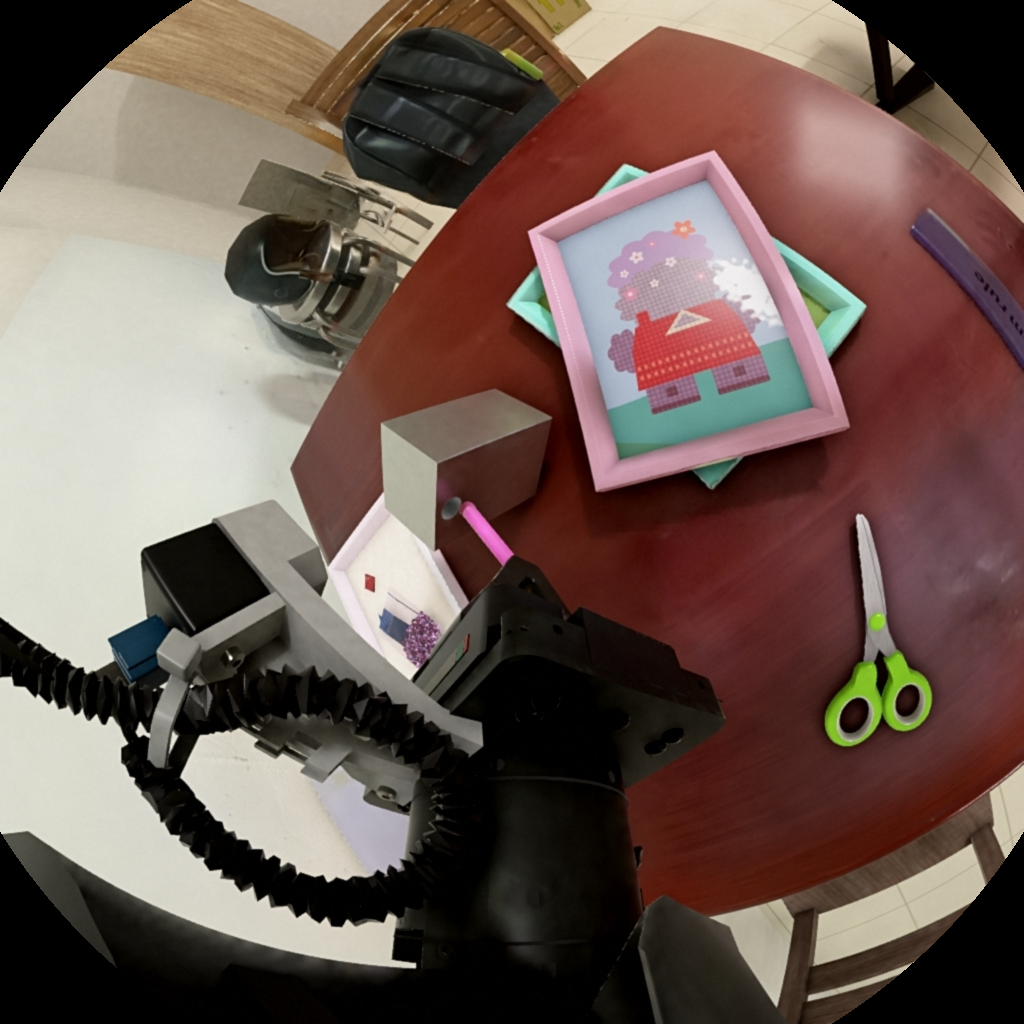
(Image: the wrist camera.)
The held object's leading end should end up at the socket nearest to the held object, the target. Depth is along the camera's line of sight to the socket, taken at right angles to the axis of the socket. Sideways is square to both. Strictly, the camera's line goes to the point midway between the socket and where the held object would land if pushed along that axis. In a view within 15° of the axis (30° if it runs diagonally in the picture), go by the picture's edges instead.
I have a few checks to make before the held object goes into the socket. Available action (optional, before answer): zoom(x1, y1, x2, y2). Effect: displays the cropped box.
zoom(410, 450, 520, 560)
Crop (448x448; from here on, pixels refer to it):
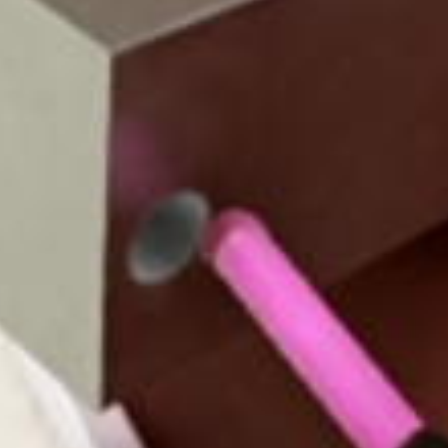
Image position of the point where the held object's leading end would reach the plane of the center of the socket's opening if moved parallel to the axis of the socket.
(188, 202)
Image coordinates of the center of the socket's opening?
(169, 238)
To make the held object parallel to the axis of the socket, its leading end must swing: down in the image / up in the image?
Down
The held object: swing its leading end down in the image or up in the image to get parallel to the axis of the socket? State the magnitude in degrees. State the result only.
Down, 12°
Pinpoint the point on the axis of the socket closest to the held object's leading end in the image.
(203, 265)
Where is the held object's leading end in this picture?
(223, 228)
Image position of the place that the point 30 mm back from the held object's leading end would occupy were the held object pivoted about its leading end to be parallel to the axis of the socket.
(399, 360)
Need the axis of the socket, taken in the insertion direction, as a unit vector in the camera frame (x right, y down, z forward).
[-0.72, -0.51, 0.47]
